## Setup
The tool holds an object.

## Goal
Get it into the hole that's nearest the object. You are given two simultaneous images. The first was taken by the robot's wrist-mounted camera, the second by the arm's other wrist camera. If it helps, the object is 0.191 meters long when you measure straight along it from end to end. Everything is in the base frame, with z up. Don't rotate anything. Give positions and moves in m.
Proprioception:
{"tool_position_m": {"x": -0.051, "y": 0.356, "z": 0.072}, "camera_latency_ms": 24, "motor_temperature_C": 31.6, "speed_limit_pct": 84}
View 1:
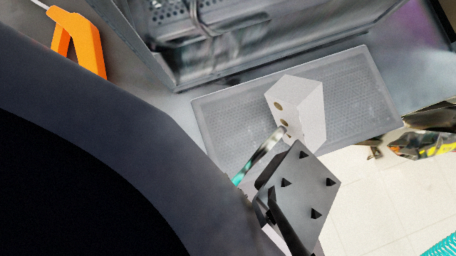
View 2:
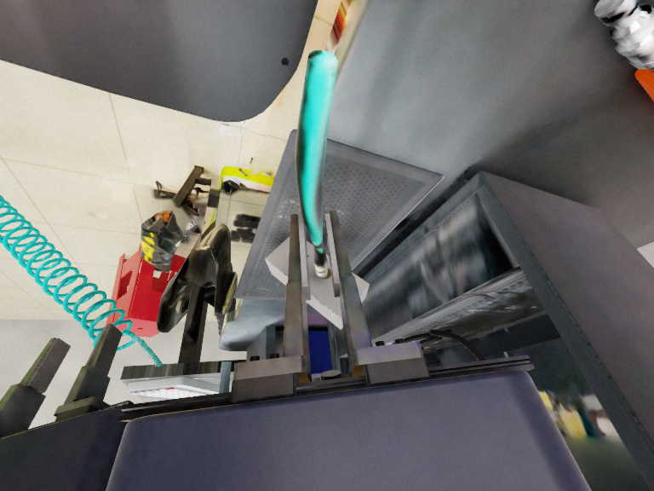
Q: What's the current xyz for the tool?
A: {"x": -0.051, "y": 0.356, "z": 0.072}
